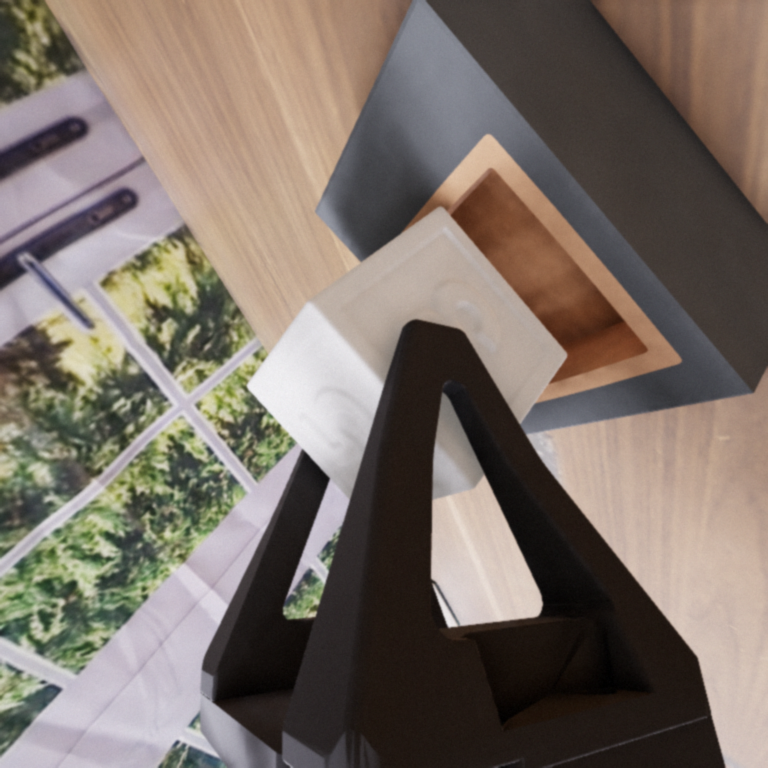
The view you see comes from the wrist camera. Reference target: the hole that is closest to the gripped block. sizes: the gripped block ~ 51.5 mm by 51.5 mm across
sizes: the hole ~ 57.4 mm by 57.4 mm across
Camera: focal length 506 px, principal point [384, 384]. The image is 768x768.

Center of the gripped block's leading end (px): [451, 322]
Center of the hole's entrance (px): [501, 304]
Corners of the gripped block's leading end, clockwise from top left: [443, 202], [570, 353], [456, 410], [358, 298]
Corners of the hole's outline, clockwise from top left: [490, 163], [652, 352], [508, 396], [392, 269]
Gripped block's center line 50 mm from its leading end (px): [344, 427]
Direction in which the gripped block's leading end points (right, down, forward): [0.59, -0.58, 0.57]
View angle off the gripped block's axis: 45°
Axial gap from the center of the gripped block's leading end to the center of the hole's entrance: 7.3 mm
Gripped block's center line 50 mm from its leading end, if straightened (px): [338, 441]
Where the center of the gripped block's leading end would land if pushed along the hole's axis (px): [464, 307]
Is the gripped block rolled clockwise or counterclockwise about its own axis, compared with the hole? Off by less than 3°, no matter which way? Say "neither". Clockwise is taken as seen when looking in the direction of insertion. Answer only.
neither
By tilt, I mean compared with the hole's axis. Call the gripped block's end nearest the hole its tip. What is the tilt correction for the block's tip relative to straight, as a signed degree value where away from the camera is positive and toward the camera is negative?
-11°
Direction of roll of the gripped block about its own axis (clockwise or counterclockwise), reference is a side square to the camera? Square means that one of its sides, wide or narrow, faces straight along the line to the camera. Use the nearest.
Clockwise
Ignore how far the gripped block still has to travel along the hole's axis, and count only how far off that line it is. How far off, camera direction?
12.7 mm too far from the camera.
